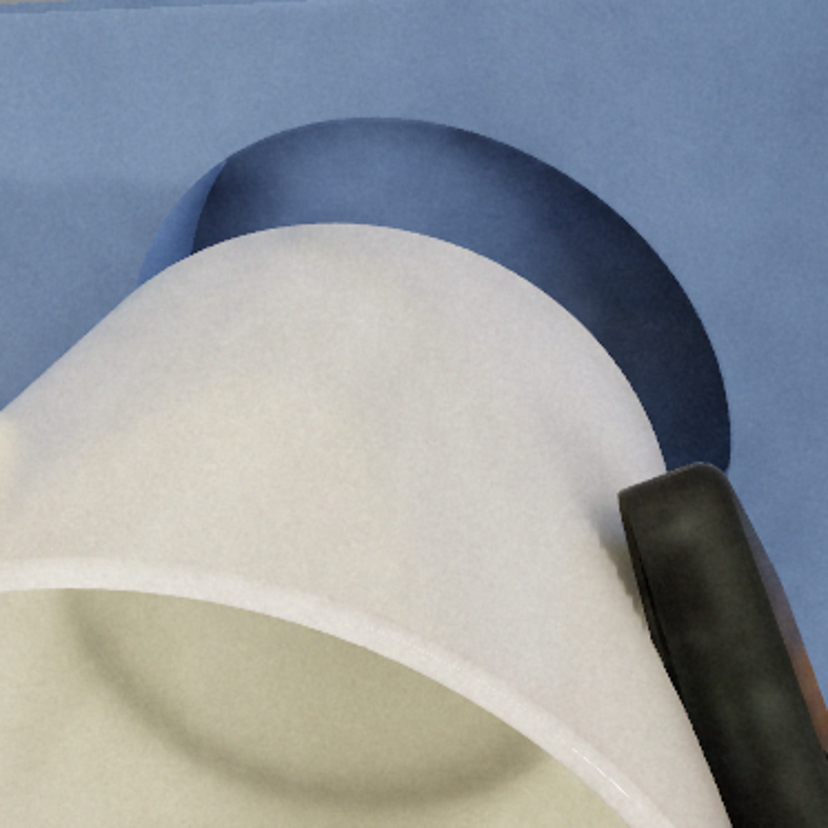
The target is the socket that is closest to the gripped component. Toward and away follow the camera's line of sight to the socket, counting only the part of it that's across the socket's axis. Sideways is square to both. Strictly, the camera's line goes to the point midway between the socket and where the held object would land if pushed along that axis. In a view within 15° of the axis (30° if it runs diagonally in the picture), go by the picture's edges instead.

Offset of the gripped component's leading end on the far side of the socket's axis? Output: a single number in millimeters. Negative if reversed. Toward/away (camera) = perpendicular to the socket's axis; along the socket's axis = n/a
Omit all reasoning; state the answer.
4

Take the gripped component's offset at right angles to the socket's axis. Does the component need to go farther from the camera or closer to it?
Closer to the camera, by 4 mm.

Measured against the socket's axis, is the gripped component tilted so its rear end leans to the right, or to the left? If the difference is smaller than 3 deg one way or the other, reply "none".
Right

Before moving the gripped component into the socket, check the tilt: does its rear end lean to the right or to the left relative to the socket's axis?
Right

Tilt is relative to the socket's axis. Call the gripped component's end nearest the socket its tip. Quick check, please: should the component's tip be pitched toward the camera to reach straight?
Yes

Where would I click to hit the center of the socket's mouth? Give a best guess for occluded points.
(410, 410)

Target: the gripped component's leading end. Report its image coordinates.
(347, 527)

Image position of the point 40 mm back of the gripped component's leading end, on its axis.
(277, 746)

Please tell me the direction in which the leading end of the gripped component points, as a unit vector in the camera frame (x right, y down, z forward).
[0.16, -0.30, 0.94]

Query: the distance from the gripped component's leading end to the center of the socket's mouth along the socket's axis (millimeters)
18 mm

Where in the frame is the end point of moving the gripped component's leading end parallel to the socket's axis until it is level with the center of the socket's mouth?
(402, 438)

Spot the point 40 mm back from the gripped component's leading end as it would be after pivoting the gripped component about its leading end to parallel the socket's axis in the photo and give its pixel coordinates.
(178, 799)
